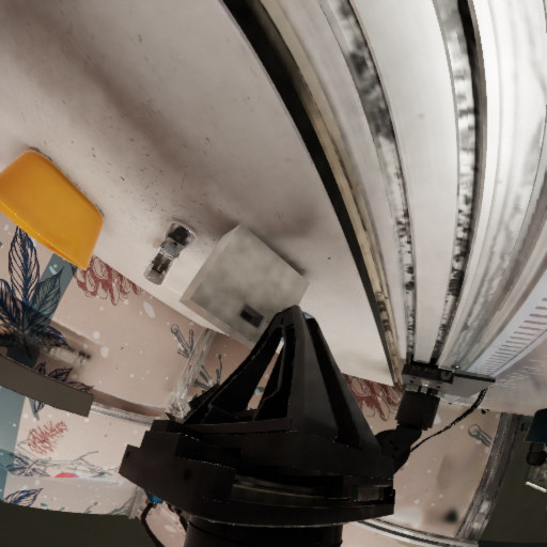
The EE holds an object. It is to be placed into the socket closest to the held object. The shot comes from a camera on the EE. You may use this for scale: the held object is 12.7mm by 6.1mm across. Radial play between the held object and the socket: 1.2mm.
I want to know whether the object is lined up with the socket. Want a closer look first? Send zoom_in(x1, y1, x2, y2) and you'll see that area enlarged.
zoom_in(220, 270, 330, 380)
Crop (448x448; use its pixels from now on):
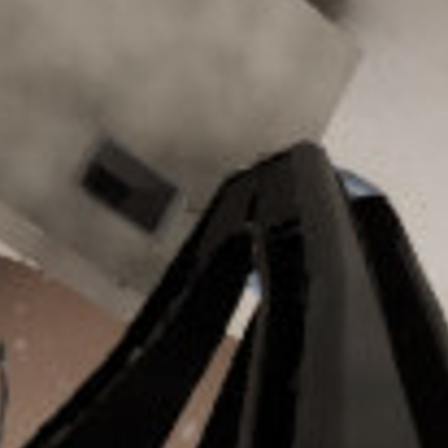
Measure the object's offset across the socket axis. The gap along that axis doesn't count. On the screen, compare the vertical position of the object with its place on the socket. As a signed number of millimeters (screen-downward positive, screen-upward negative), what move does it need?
-3.1 mm
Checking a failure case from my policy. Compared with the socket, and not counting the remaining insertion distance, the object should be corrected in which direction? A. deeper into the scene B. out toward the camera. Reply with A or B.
B
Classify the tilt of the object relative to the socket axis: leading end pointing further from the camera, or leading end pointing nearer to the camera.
Nearer
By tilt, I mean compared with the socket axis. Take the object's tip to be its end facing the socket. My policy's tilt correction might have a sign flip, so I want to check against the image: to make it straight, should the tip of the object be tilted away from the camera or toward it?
The tip should be tilted away from the camera.
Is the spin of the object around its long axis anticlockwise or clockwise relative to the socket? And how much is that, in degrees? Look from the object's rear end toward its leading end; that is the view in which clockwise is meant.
6° anticlockwise
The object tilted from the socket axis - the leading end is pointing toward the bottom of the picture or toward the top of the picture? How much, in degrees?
6° down
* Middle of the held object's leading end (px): (221, 212)
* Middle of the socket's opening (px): (129, 187)
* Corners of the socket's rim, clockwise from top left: (105, 136), (178, 189), (153, 235), (78, 184)
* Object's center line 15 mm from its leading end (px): (292, 205)
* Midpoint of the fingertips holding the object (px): (308, 198)
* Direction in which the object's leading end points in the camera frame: [-0.64, 0.20, 0.74]
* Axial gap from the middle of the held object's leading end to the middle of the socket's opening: 14.4 mm
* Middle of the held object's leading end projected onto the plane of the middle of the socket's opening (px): (172, 209)
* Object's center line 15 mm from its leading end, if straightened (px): (281, 215)
